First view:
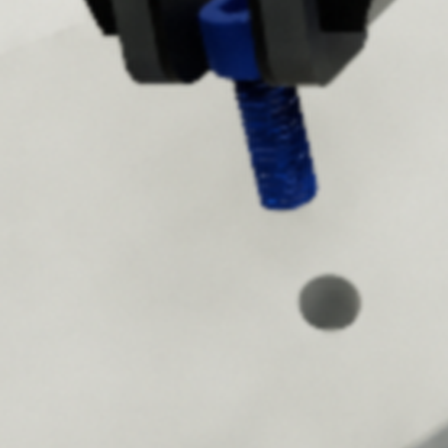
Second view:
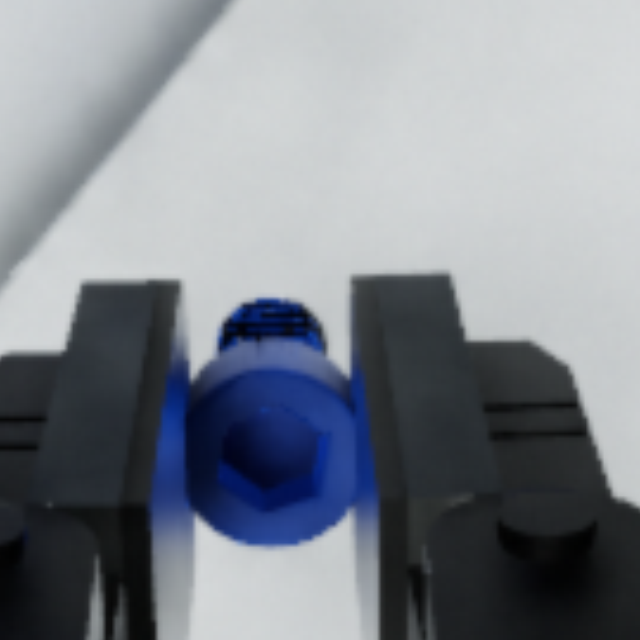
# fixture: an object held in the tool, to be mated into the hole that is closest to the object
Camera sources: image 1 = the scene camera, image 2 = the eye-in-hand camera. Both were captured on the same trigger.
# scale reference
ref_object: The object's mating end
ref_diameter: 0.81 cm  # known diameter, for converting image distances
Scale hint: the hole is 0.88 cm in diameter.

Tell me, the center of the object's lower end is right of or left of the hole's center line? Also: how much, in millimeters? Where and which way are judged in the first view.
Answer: left, 4.6 mm
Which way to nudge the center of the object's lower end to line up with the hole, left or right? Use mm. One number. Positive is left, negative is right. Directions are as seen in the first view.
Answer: -4.6
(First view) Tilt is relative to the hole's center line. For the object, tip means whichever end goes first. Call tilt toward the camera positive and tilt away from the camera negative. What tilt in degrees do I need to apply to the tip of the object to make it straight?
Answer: -20°
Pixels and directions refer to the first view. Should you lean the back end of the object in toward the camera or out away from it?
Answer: toward
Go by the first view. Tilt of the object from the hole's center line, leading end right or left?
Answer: right
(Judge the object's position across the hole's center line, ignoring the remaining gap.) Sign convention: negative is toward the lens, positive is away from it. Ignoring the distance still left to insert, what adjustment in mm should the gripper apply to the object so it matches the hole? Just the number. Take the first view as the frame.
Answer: -1.6
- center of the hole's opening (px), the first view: (329, 301)
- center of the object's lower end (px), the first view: (289, 195)
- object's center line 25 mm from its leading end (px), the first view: (251, 23)
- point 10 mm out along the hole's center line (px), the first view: (327, 260)
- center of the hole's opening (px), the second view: (274, 348)
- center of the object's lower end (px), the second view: (268, 347)
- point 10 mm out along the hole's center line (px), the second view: (246, 348)
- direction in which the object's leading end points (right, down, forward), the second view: [0.00, -0.13, 0.99]
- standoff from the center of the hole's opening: 22.2 mm
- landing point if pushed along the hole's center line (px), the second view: (329, 347)
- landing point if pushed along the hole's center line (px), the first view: (297, 293)
